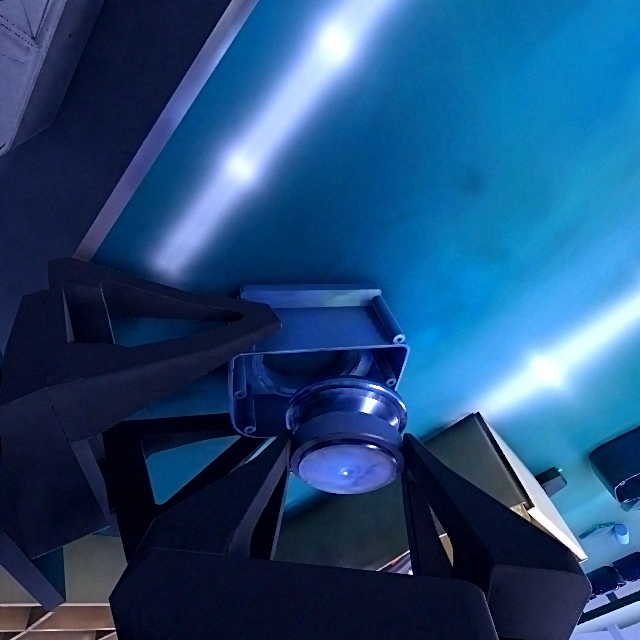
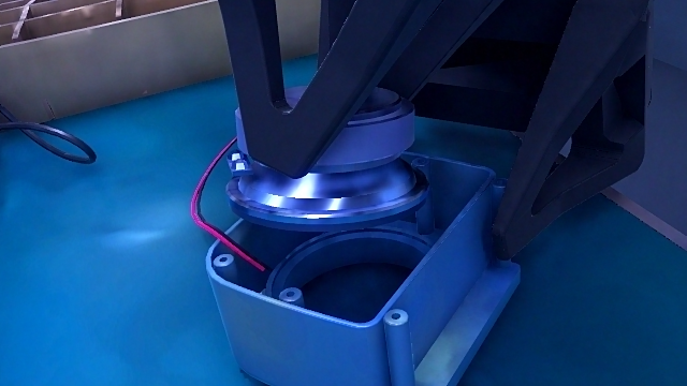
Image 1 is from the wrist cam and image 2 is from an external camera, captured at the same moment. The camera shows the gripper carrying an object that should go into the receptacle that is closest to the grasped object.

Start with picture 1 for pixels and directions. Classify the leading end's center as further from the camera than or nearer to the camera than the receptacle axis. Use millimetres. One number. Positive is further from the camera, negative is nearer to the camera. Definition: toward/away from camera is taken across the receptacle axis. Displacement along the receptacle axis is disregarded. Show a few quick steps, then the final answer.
Picture 1: leading end at (345, 414), receptacle at (317, 395)
Picture 2: leading end at (328, 195), receptacle at (348, 216)
Let g be the gap along the axis, d the offset away from picture 1's camera, and s the offset to the right in picture 1
s ≈ 9.4 mm
In picture 1 it looks 11.1 mm out along the axis: 0.79 g + 0.62 d - 0.02 s = 11.1
In picture 2 it looks -4.7 mm across the axis (right is positive): -0.95 d - 0.3 s = -4.7
Solving: g = 12.7 mm, d = 2.0 mm
So: 2.0
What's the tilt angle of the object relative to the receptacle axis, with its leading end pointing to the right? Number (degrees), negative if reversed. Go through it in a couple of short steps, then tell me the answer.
Leading end at (345, 414)
20 mm back along its center line: (346, 456)
If it were straight, that would be at (358, 455)
The difference has a component of 11.6 px to the left
At about 2.51 px/mm, that's 11.6 / 2.51 = 4.6 mm
Its back end leans asin(4.6 / 20) = 13° that way, so its leading end points to the right
So: 13
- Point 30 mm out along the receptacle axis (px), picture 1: (333, 453)
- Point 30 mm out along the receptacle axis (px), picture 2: (335, 120)
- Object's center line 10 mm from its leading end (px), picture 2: (326, 158)
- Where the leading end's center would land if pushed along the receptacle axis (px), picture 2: (334, 235)
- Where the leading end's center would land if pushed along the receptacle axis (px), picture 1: (338, 392)
